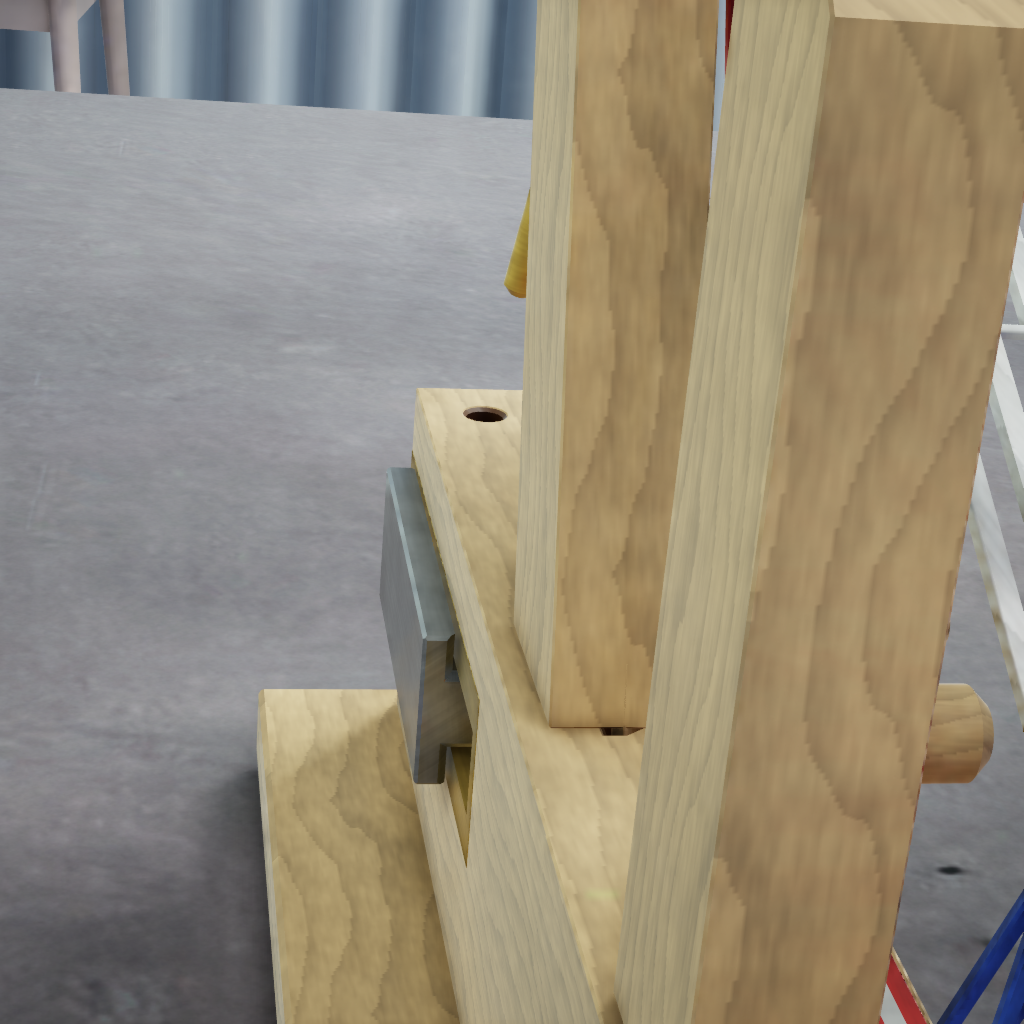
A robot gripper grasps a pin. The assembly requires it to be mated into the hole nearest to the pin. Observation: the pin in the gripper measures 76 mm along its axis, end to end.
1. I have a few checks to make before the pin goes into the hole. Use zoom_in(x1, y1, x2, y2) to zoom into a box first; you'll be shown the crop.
zoom_in(350, 240, 610, 500)
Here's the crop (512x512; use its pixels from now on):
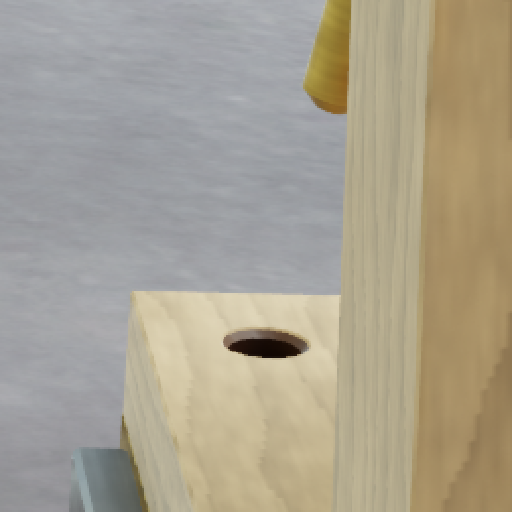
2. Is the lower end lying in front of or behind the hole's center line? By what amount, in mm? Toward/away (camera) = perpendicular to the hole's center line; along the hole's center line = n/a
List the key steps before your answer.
Lower end at (331, 106), hole at (265, 342)
Gap along the axis ≈ 21.7 mm
Pushed straight in, it lands at (313, 337)
Its miss has a component of 9.0 px away from the viewer
Scale that way ≈ 3.85 px/mm
Offset = 9.0 / 3.85 = 2.3 mm
Final answer: behind, 2.3 mm
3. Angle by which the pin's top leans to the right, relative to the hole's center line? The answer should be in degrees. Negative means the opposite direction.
10
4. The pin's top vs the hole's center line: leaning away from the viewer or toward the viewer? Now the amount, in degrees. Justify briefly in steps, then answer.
If it were straight, the pin would be seen about 73° from end-on
It's seen about 68° from end-on
Its top leans 73 - 68 = 5° toward the viewer, so its lower end points away from the viewer
Final answer: toward, 5°
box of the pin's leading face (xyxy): [298, 91, 364, 121]
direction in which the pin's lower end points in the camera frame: [-0.25, 0.85, 0.45]
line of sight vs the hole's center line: 70°
